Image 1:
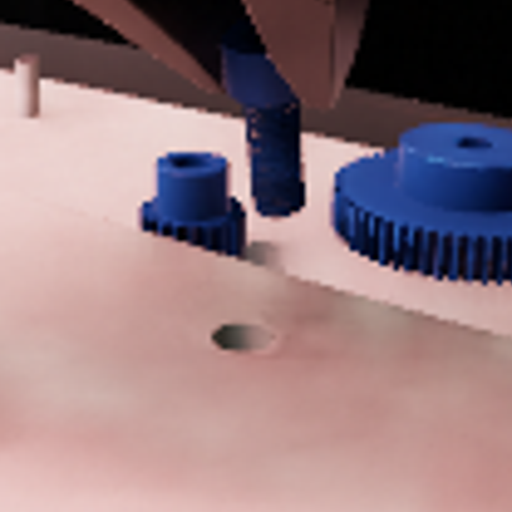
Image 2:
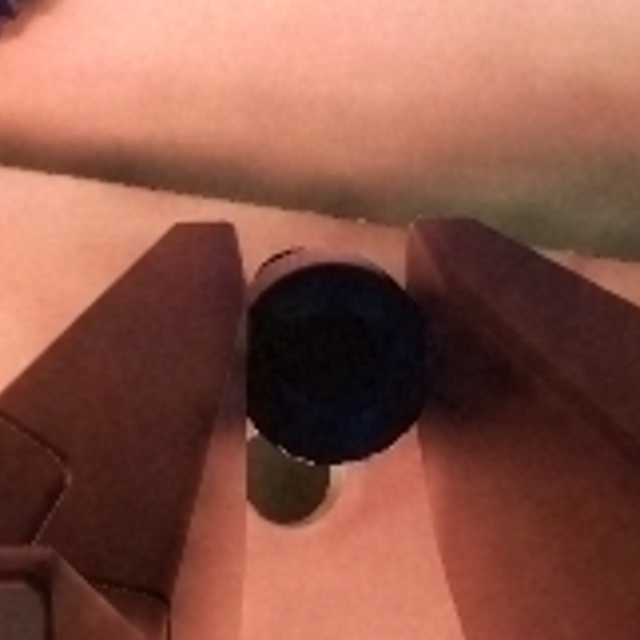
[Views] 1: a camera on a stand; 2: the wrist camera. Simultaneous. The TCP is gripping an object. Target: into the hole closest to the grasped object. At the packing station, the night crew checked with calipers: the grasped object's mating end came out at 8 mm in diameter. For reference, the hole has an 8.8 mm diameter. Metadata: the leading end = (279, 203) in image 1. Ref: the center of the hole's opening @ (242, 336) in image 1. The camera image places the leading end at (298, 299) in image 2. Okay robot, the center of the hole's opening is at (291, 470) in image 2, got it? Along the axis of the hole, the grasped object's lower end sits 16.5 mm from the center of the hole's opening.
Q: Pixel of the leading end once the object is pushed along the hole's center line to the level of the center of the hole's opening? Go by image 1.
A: (277, 301)
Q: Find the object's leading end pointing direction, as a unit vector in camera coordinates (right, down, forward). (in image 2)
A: [-0.02, 0.04, 1.00]
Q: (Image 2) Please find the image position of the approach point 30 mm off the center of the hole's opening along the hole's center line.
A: (316, 460)
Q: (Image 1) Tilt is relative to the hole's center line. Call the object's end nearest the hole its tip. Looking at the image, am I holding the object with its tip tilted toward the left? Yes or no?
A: No
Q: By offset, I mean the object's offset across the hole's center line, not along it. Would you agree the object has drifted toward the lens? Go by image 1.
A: No
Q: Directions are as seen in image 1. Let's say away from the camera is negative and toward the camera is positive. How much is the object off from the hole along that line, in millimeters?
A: -11.5 mm
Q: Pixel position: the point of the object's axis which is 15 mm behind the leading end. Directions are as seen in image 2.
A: (315, 330)
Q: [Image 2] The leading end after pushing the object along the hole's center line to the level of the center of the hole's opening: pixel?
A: (286, 322)
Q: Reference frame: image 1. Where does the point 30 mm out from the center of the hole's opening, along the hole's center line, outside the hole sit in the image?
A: (244, 138)
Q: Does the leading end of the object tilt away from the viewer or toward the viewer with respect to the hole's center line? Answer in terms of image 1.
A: away
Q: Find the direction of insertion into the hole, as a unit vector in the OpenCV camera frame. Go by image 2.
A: [0.00, 0.30, 0.95]
